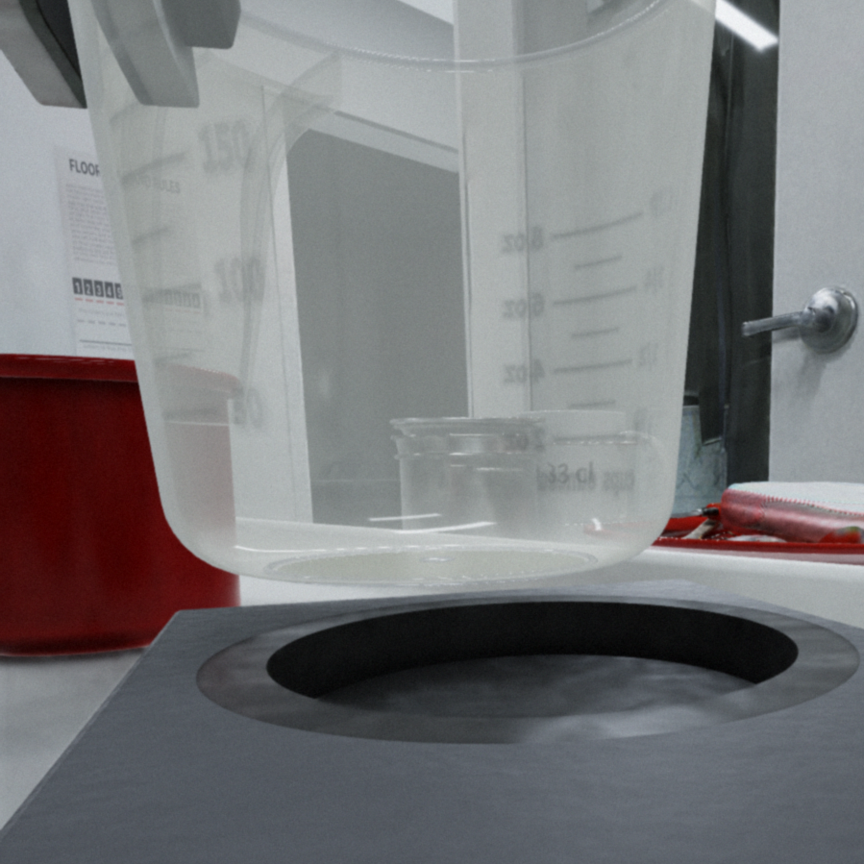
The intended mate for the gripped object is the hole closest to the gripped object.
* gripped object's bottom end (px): (437, 566)
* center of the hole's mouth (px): (539, 641)
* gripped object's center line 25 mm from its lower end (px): (429, 388)
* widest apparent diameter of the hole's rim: 532 px
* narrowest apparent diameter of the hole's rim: 115 px
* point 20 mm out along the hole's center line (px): (536, 502)
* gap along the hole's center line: 10.8 mm
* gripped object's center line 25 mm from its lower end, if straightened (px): (429, 388)
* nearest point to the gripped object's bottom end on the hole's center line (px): (538, 567)
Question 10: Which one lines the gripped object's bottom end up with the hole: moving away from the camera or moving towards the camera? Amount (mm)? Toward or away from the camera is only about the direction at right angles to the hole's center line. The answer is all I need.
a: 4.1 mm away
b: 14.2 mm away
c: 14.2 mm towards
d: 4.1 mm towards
d
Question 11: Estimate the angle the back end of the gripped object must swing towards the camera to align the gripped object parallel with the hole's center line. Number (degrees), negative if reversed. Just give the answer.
1
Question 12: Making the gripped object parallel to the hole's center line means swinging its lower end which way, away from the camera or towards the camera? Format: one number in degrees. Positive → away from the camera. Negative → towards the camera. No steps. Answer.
1
